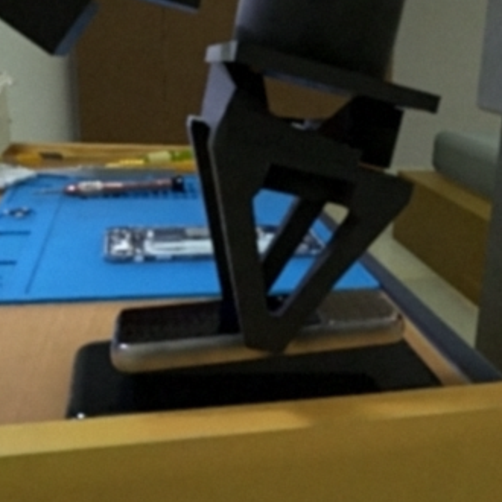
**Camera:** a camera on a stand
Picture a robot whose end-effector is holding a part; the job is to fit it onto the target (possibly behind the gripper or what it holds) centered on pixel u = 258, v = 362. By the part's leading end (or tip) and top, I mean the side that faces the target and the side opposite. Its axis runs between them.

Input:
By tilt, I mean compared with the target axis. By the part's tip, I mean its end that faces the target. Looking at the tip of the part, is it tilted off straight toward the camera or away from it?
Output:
Toward
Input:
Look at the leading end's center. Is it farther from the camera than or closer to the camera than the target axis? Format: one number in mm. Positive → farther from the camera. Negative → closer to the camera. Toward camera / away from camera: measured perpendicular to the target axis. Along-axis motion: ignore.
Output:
-4.4
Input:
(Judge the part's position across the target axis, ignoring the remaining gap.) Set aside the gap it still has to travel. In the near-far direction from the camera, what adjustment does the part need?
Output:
Move it farther from the camera.
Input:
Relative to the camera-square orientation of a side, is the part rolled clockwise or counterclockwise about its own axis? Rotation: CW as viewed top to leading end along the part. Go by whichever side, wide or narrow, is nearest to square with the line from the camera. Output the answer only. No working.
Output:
counterclockwise
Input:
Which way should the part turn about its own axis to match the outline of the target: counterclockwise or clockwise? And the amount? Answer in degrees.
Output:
counterclockwise, 1°
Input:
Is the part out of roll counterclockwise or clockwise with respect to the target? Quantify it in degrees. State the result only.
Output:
clockwise, 1°
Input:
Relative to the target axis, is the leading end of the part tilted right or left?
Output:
right
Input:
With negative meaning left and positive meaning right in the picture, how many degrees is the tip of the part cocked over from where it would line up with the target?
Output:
4°
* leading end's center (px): (261, 338)
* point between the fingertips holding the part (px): (250, 327)
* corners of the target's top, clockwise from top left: (77, 339), (393, 322), (450, 387), (64, 421)
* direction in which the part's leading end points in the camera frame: [0.00, 0.96, 0.29]
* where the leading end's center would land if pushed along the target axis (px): (260, 367)
